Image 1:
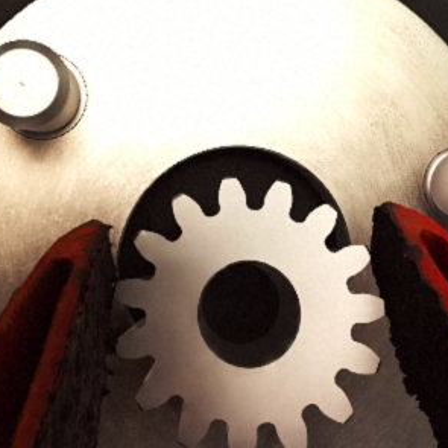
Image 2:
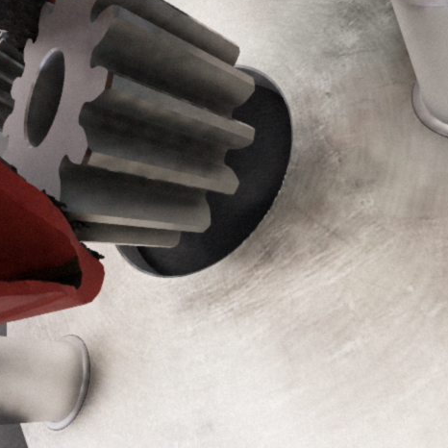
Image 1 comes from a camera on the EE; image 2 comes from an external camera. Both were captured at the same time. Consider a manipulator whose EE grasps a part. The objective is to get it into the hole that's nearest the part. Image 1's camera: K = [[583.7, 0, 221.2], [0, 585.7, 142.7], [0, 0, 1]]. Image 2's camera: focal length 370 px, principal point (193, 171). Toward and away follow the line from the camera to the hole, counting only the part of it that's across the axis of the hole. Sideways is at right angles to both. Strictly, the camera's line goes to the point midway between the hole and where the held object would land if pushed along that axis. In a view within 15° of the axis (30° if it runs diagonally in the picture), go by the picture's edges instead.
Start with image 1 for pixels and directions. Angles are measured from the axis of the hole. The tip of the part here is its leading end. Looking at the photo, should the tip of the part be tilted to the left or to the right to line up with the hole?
To the left.

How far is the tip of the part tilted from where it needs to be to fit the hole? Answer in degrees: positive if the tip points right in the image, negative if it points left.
+9°

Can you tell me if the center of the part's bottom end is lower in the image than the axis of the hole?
Yes

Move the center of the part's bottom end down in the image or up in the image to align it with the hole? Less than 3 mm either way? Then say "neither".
Up

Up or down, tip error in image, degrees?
Down 12°

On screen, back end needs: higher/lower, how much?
Lower, 12°

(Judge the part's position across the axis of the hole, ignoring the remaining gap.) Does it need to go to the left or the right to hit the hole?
right

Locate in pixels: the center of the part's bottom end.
(240, 302)

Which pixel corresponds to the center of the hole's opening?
(238, 266)

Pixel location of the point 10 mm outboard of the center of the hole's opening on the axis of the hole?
(249, 276)

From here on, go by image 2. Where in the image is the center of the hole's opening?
(185, 161)

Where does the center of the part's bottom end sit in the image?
(172, 137)

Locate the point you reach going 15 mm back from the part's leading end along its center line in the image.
(103, 116)

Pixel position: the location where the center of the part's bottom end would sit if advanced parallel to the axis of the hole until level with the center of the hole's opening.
(203, 159)

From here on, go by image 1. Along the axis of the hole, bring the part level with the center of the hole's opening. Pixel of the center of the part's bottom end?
(230, 289)

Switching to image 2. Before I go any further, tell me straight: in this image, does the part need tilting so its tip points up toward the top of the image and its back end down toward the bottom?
No

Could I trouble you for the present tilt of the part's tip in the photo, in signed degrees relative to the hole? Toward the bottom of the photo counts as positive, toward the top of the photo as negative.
-15°

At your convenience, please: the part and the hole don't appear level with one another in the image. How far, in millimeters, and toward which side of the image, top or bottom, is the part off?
Toward the top, 2.6 mm

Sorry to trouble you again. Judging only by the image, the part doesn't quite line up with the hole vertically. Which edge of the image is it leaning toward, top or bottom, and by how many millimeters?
Top, 2.6 mm
